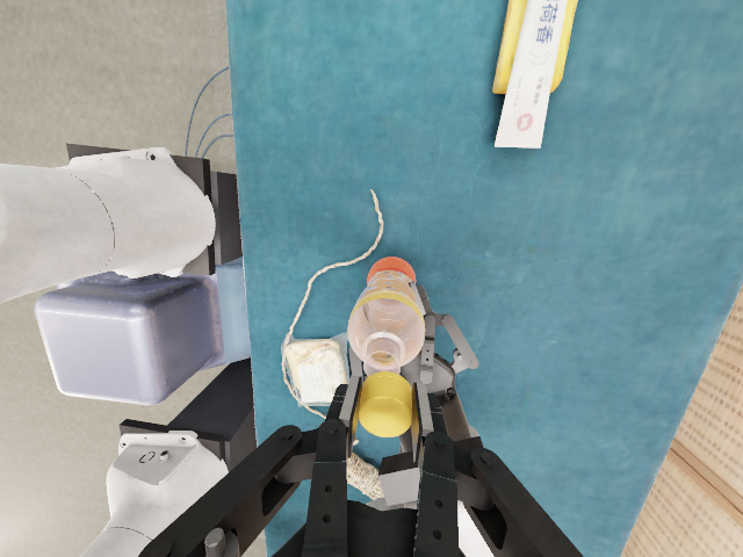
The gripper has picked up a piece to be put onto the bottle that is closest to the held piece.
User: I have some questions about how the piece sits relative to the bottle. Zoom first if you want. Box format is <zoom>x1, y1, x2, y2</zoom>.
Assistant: <zoom>320, 310, 440, 430</zoom>
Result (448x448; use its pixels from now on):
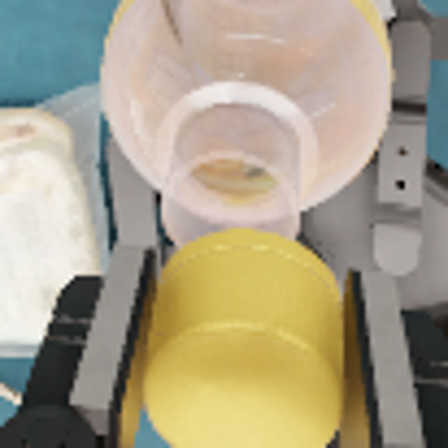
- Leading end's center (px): (248, 304)
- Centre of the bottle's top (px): (230, 213)
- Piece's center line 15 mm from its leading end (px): (243, 377)
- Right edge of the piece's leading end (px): (341, 314)
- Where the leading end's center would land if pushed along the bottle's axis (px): (252, 234)

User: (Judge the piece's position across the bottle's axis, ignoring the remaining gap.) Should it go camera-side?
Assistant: Yes.

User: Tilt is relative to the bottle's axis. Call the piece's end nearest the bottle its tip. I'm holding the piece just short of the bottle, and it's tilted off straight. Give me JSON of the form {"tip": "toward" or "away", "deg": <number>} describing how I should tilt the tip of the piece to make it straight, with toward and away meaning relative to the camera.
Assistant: {"tip": "away", "deg": 5}

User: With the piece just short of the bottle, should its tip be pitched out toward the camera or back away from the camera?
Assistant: Back away from the camera
